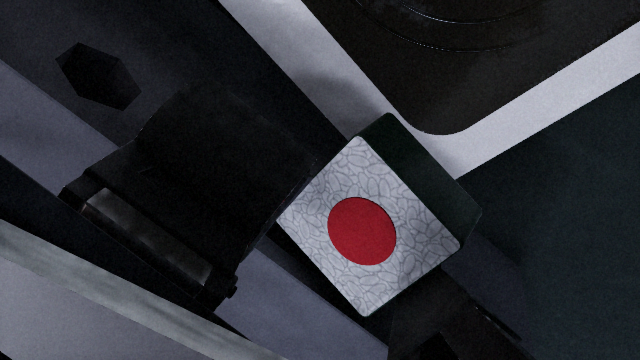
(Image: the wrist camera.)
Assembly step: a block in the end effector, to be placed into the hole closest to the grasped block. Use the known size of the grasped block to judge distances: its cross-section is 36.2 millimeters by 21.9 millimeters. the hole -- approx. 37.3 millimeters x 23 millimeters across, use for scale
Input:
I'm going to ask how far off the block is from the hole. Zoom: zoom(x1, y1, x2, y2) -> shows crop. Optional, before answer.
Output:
zoom(170, 70, 460, 360)
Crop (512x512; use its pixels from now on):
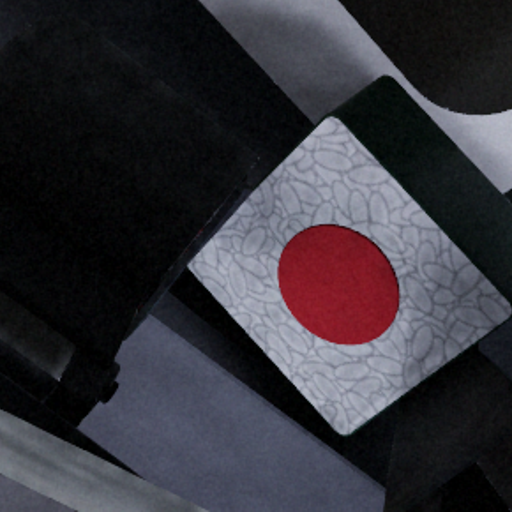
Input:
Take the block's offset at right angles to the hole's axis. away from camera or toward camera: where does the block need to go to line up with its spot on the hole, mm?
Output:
away from camera, 2.8 mm
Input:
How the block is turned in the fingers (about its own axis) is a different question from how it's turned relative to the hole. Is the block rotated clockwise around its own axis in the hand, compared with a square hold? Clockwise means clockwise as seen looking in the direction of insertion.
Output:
yes
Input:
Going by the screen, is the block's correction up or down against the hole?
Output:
The correction is up on the screen.
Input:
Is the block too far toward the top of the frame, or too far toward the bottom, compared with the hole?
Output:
Too far toward the bottom
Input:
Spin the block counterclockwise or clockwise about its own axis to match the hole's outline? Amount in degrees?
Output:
20 degrees counterclockwise
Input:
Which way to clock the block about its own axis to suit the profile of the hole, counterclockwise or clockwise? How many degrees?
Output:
20 degrees counterclockwise
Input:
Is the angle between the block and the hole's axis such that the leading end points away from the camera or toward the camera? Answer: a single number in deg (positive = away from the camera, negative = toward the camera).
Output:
3
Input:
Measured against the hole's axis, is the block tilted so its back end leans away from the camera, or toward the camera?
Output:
toward
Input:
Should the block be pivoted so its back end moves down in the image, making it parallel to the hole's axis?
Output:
yes
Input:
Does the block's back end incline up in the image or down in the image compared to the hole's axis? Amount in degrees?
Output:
2 degrees up
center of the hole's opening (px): (261, 306)
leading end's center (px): (290, 320)
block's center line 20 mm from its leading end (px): (372, 250)
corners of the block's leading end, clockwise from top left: (179, 262), (243, 213), (391, 374), (342, 441)
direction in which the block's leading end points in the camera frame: [-0.59, 0.59, 0.56]
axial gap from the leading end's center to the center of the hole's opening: 4.7 mm
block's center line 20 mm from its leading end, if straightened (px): (378, 251)
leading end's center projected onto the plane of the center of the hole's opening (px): (271, 335)
